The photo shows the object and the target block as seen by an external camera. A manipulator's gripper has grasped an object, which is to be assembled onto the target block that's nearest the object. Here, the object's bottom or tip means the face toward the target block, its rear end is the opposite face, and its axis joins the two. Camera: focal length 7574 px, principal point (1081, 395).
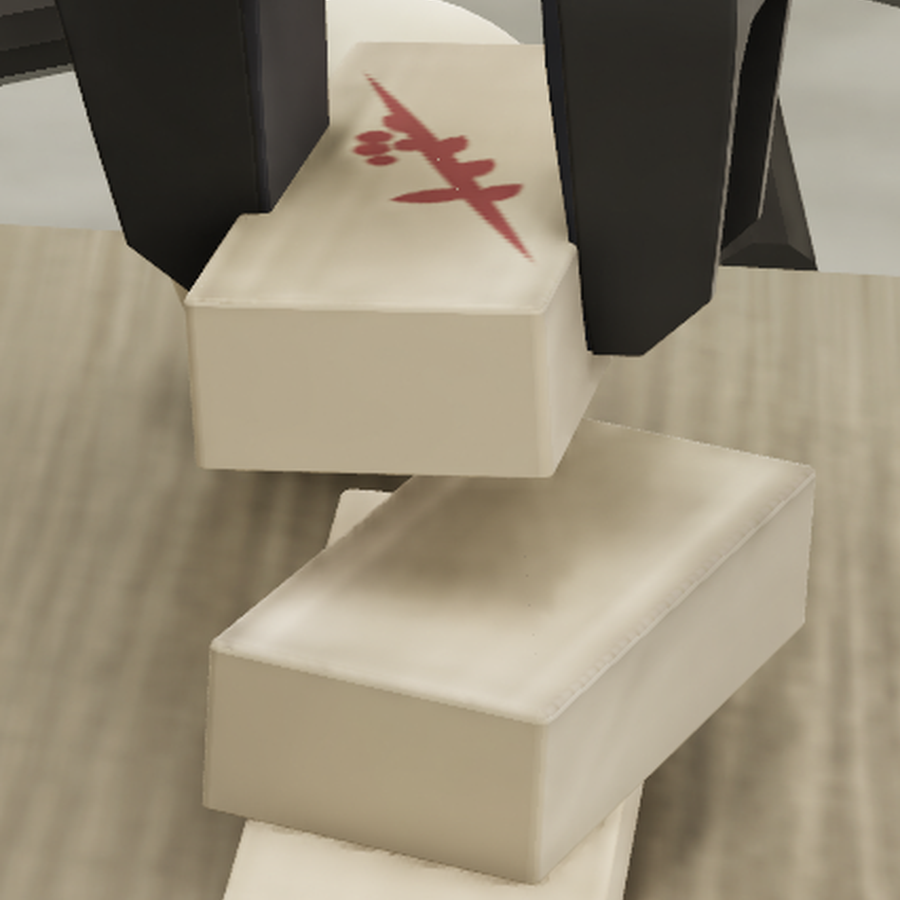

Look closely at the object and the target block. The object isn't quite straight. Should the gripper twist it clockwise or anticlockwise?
clockwise

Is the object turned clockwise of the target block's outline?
No.

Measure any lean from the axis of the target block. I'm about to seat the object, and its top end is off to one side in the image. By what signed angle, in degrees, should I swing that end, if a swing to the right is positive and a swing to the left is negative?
7°

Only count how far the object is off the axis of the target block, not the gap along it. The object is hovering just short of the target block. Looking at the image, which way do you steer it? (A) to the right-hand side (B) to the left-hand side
A

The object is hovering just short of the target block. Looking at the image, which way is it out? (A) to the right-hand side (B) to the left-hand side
B

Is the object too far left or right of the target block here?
left

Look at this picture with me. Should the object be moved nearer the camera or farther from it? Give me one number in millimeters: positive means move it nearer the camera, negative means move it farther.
+13 mm
